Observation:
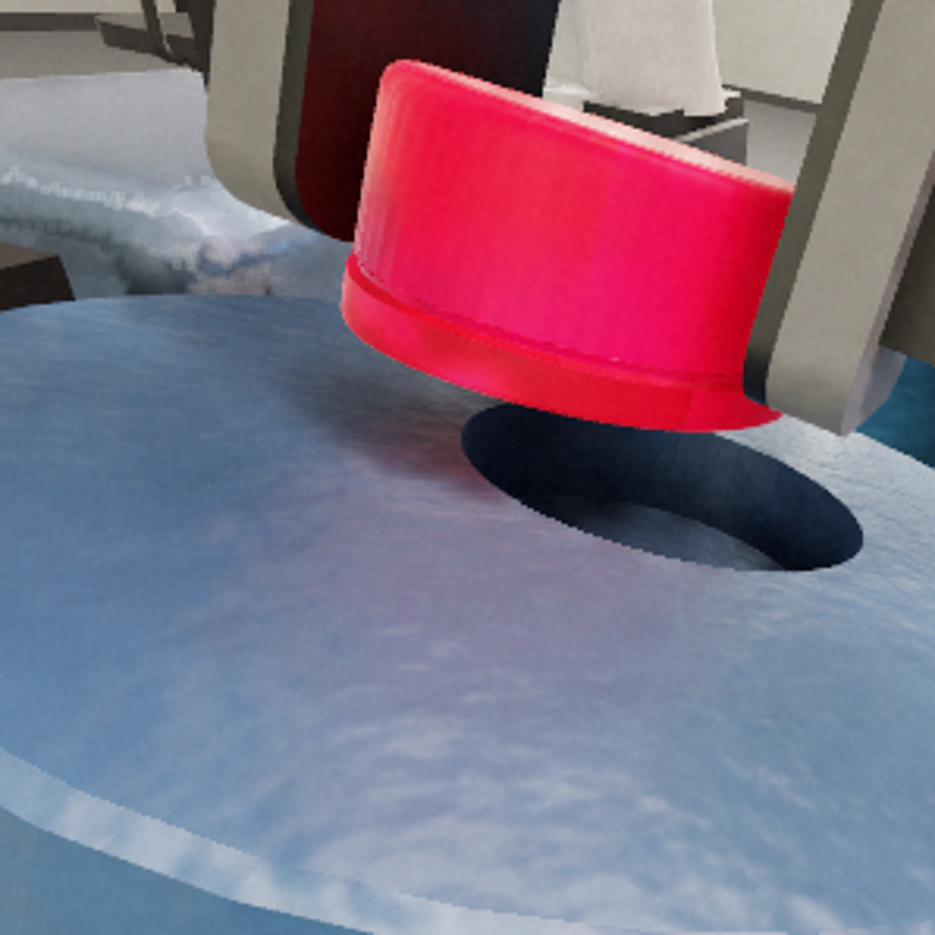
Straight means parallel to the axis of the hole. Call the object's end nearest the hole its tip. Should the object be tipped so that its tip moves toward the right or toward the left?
Its tip should move toward the left.
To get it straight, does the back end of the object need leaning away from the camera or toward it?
Away from the camera
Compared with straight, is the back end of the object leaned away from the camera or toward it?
Toward the camera
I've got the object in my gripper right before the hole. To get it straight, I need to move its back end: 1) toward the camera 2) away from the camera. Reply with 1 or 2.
2
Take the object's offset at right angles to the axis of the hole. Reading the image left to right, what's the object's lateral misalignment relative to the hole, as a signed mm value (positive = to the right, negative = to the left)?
-9 mm
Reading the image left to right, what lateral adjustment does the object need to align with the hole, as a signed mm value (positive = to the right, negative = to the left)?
+9 mm
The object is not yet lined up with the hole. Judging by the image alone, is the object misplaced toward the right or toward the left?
Toward the left
